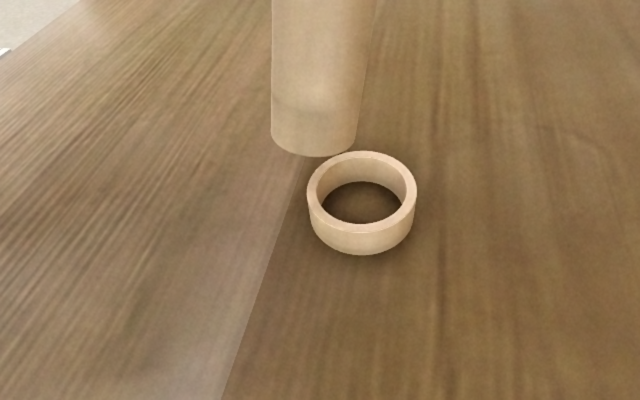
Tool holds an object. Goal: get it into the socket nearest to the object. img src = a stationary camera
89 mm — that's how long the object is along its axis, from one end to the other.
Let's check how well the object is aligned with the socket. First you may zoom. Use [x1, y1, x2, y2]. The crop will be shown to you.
[170, 0, 460, 290]
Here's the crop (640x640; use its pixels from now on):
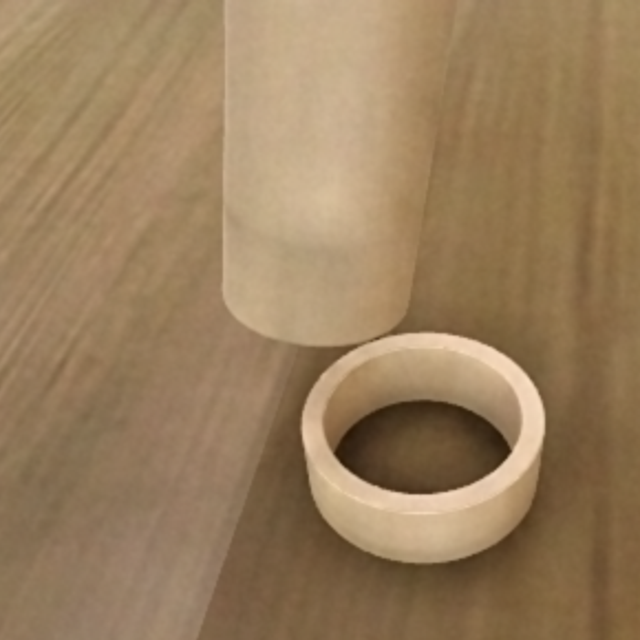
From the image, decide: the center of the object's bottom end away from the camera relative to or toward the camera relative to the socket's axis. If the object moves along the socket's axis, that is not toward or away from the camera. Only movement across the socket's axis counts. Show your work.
Leading end at (316, 296), socket at (421, 415)
Gap along the axis ≈ 18.4 mm
Pushed straight in, it lands at (325, 377)
Its miss has a component of 44.5 px away from the camera
Scale that way ≈ 4.24 px/mm
Offset = 44.5 / 4.24 = 10.5 mm
Answer: Away
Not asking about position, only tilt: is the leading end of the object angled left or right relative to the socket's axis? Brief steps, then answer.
Leading end at (316, 296)
30 mm back along its center line: (329, 109)
If it were straight, that would be at (294, 124)
The difference has a component of 34.1 px right
At about 7.35 px/mm, that's 34.1 / 7.35 = 4.6 mm
Its rear end leans asin(4.6 / 30) = 9° that way, so its leading end points left
Answer: Left
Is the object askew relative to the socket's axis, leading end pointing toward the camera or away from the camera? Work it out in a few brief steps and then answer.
If it were straight, the object would be seen about 50° from end-on
It's seen about 58° from end-on
Its rear end leans 58 - 50 = 8° away from the camera, so its leading end points toward the camera
Answer: Toward
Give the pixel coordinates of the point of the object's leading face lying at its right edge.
(408, 302)
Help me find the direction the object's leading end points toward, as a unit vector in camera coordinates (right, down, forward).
[-0.07, 0.75, 0.66]
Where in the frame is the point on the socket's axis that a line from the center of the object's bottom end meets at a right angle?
(420, 334)
